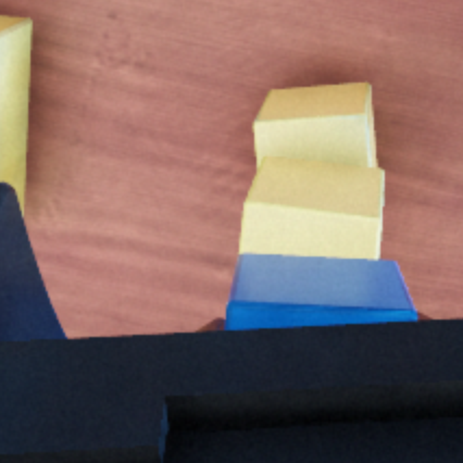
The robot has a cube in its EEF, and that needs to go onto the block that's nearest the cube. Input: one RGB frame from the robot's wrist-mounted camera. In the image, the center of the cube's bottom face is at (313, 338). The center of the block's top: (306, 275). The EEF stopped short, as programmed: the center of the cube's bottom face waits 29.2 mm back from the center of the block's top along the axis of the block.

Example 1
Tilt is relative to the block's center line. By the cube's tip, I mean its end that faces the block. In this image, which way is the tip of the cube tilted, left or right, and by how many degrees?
Left, 4 degrees

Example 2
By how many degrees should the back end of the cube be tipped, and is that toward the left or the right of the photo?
4°, toward the left.

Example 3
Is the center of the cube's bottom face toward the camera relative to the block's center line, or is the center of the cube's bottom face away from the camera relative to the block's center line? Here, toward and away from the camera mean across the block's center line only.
Toward

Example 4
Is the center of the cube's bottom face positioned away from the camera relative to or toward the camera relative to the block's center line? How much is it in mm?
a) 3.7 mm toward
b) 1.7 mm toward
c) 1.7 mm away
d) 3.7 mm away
a

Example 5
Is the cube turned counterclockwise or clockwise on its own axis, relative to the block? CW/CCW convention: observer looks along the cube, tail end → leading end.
Counterclockwise

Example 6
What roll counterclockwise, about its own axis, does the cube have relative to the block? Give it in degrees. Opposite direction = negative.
2

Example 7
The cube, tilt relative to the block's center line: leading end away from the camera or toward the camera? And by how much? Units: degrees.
Away, 12°

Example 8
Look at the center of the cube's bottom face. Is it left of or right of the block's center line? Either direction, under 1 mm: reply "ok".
Right

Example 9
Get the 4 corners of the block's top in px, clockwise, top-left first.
(241, 200), (384, 216), (371, 350), (229, 334)

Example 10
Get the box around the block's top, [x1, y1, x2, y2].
[229, 200, 384, 350]

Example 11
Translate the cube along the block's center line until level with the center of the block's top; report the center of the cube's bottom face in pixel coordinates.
(324, 261)
